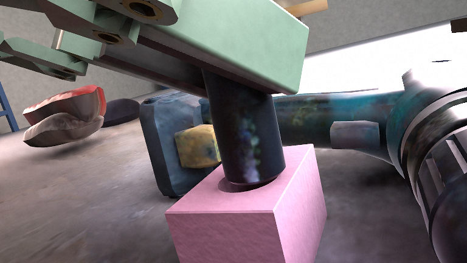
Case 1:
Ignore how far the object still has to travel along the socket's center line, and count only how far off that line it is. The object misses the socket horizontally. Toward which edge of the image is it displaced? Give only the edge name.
right
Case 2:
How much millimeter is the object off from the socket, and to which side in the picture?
3.4 mm to the right
